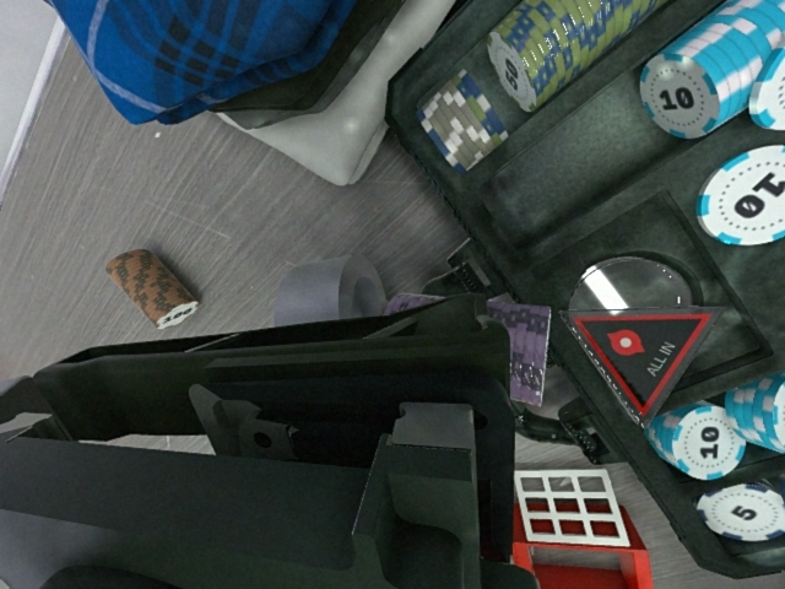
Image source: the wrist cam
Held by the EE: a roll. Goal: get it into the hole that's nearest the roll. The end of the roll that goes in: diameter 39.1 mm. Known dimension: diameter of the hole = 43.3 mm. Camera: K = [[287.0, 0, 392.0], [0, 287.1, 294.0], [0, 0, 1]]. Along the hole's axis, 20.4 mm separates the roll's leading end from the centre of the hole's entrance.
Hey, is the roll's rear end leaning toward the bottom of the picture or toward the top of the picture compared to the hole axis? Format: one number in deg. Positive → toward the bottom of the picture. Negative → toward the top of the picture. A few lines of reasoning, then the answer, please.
Leading end at [399, 330]
50 mm back along its center line: [501, 347]
If it were straight, that would be at [502, 320]
The difference has a component of 25.4 px toward the bottom of the picture
At about 2.28 px/mm, that's 25.4 / 2.28 = 11.1 mm
Its rear end leans asin(11.1 / 50) = 13° that way, so its leading end points toward the top of the picture
Answer: 13
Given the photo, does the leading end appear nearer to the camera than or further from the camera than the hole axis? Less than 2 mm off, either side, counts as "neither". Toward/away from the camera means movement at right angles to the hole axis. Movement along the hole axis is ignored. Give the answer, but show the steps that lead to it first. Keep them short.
Leading end at [399, 330], hole at [369, 313]
Gap along the axis ≈ 20.4 mm
Pushed straight in, it lands at [363, 334]
Its miss has a component of 8.2 px nearer to the camera
Scale that way ≈ 0.72 px/mm
Offset = 8.2 / 0.72 = 11.4 mm
Answer: Nearer
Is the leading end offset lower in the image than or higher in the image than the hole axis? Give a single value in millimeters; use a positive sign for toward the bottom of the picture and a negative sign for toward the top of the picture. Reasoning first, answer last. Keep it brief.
Leading end at [399, 330], hole at [369, 313]
Gap along the axis ≈ 20.4 mm
Pushed straight in, it lands at [363, 334]
Its miss has a component of 20.0 px toward the bottom of the picture
Scale that way ≈ 1.81 px/mm
Offset = 20.0 / 1.81 = 11.0 mm
Answer: 11.0
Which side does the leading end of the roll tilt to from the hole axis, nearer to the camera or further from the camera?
Further
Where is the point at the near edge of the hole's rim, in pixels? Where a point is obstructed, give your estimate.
[352, 314]
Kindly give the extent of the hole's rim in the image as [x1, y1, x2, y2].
[352, 276, 382, 352]
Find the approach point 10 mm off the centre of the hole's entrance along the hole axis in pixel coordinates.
[385, 311]
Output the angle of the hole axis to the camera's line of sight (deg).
67
